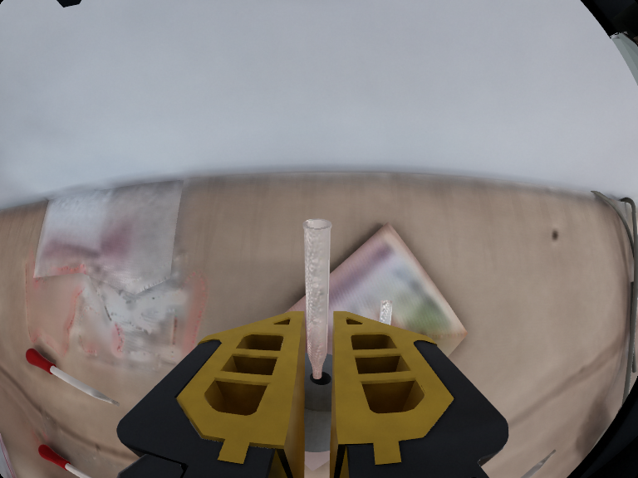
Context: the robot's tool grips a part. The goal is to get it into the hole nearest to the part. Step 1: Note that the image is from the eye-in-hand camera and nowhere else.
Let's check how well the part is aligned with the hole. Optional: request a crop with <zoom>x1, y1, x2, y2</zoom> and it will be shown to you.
<zoom>260, 300, 380, 420</zoom>
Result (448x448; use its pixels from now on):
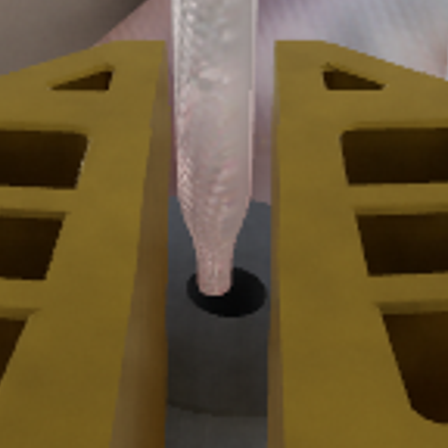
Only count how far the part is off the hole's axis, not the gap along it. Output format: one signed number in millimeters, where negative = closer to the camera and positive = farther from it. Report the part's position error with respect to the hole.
-1.8
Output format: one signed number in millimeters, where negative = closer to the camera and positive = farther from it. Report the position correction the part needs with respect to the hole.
1.8
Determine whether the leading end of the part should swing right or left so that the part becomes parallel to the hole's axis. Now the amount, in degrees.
5 degrees left
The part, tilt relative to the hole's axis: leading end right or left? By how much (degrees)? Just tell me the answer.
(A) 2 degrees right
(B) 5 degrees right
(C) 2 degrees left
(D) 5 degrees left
B
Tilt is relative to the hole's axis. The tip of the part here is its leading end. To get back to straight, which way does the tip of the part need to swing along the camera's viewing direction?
Toward the camera
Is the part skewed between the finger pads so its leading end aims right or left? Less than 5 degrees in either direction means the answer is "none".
none
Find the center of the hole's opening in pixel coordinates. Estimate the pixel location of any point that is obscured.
(226, 290)
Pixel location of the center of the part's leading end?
(214, 282)
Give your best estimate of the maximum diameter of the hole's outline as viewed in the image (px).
82
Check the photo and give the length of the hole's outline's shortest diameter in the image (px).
51
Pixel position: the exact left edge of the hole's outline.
(186, 284)
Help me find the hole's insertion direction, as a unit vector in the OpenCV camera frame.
[-0.12, 0.97, 0.21]
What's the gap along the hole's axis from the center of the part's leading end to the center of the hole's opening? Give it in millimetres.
2.4 mm
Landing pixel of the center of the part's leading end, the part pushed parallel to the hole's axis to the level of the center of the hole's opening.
(211, 299)
